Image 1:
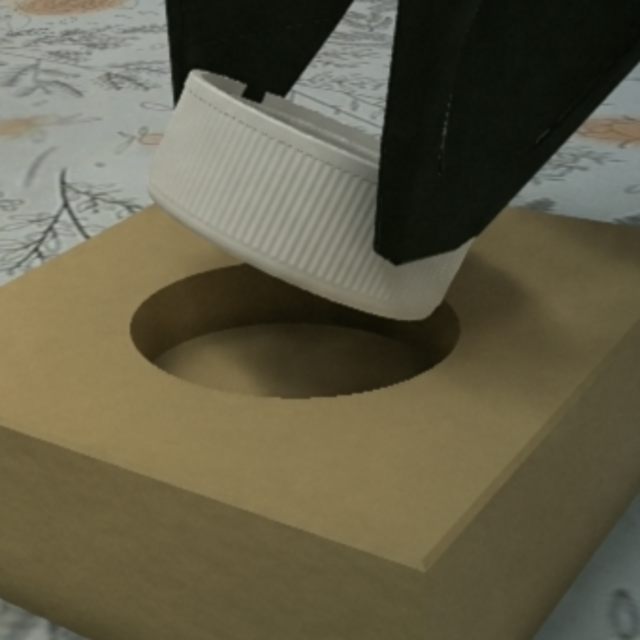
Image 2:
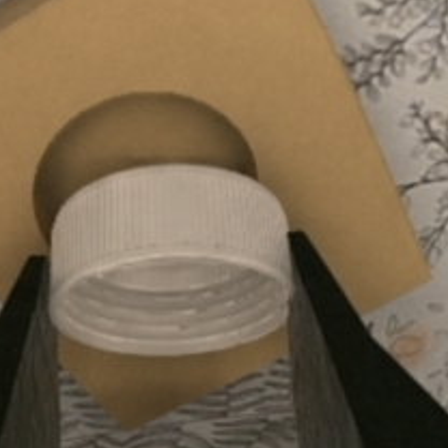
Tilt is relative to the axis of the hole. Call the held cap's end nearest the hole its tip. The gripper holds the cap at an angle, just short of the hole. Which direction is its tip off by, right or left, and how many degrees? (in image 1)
Left, 26.0 degrees

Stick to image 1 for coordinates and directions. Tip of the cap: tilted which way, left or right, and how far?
26.0° to the left

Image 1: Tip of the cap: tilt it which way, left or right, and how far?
26.0° to the right

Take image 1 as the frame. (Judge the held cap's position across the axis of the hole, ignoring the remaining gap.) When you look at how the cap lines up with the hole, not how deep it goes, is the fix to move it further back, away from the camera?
No

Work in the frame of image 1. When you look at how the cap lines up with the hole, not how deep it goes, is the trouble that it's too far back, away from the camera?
Yes

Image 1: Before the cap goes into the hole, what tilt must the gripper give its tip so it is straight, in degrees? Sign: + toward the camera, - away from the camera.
-11.2°

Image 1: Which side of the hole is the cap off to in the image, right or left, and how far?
Left, 0.7 mm

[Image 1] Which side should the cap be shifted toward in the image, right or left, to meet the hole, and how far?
Right, 0.7 mm
